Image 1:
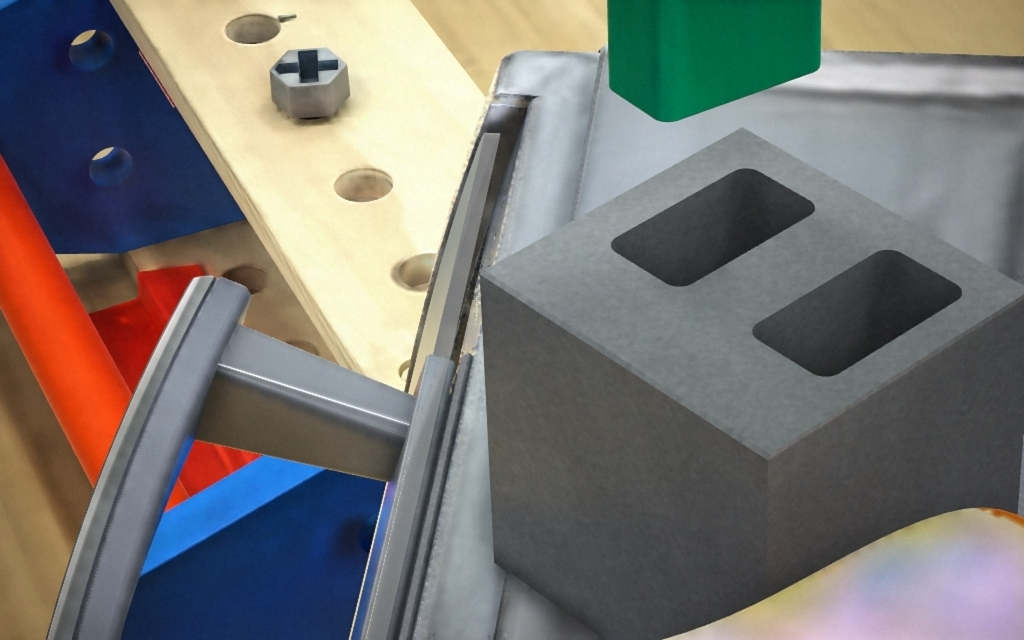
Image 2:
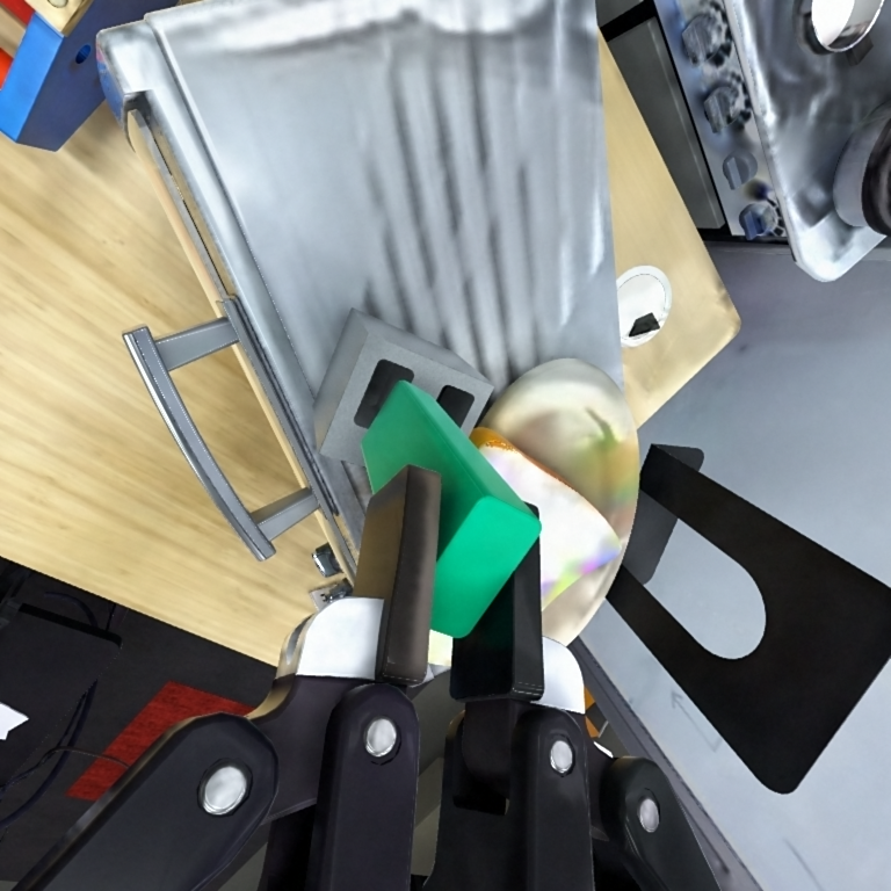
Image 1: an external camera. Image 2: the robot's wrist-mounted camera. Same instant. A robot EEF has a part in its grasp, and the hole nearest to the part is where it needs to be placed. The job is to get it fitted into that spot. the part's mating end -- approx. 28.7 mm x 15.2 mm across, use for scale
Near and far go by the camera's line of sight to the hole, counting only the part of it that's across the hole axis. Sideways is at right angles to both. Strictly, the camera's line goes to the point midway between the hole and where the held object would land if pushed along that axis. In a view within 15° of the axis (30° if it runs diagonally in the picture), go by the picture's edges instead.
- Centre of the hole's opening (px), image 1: (713, 226)
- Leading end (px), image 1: (715, 77)
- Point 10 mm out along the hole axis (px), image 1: (713, 170)
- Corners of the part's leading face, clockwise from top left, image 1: (601, 85), (763, 30), (827, 68), (663, 127)
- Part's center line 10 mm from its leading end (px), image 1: (714, 14)
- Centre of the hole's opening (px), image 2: (383, 397)
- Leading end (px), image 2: (396, 422)
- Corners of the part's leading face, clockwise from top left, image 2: (399, 377), (435, 398), (394, 464), (357, 446)
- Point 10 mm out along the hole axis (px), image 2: (388, 406)
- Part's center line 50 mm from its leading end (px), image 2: (427, 481)
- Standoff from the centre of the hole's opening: 26.1 mm
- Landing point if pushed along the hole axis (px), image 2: (384, 397)
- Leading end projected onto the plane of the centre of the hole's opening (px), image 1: (714, 226)
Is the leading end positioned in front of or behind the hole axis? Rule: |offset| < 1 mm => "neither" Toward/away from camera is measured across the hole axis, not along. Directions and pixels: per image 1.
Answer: neither
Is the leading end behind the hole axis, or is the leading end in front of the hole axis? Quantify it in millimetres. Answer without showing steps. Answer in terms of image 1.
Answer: 0.0 mm
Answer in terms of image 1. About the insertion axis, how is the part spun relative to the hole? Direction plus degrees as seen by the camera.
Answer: CW 8°
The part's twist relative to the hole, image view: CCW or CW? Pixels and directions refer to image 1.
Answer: CW
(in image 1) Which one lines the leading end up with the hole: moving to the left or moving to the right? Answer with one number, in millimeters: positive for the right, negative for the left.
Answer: -0.2
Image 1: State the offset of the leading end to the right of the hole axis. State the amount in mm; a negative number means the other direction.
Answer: 0.2
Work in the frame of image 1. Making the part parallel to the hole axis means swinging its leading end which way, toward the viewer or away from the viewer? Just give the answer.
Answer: Away
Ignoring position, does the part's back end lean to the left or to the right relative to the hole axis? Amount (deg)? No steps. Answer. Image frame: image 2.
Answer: 0 deg
